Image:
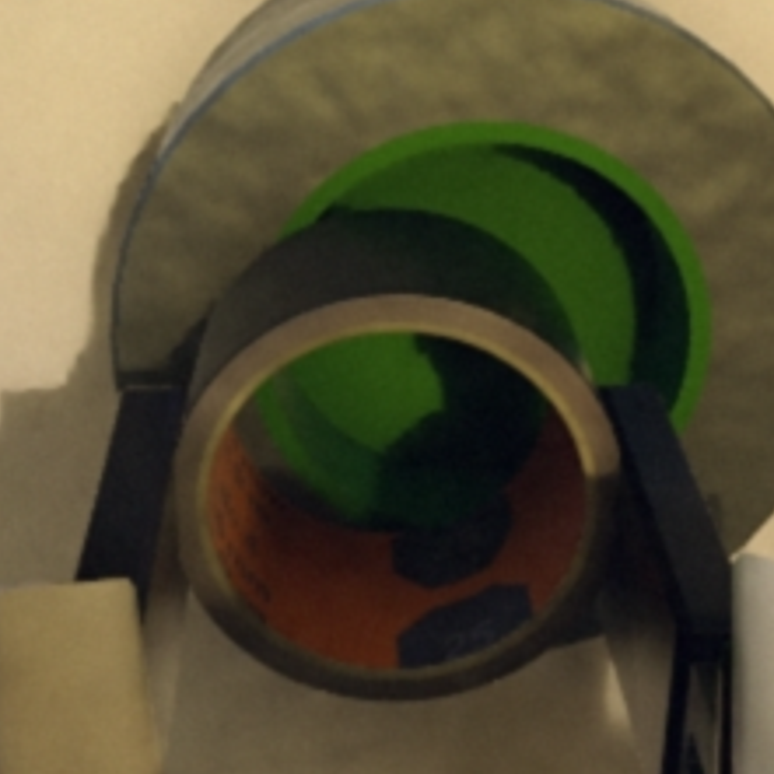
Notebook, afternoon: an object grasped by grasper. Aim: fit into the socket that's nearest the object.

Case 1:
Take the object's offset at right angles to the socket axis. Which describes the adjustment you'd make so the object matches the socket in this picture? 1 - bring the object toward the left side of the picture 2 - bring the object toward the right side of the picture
2
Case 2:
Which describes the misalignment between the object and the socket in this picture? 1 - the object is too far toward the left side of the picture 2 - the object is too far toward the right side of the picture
1
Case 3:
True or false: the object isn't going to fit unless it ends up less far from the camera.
True
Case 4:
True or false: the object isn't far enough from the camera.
False
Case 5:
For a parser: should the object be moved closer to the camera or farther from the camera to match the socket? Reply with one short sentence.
It should be moved closer to the camera.
